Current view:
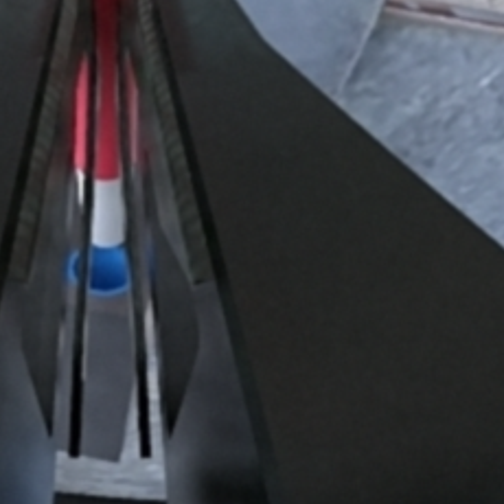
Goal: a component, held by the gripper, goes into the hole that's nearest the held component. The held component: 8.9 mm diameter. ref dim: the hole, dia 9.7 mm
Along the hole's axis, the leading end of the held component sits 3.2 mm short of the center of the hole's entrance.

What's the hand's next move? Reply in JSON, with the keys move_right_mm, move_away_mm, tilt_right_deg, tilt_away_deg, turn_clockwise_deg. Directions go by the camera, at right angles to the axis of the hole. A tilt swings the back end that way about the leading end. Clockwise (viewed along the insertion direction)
{"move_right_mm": 0.1, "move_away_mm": -5.8, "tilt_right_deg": 3, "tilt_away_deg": 8, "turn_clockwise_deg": 0}
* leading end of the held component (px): (106, 231)
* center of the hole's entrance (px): (103, 268)
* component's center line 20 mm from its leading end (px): (105, 159)
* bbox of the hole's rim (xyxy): [73, 247, 133, 290]
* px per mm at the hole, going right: 6.2
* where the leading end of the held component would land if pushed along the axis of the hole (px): (105, 243)
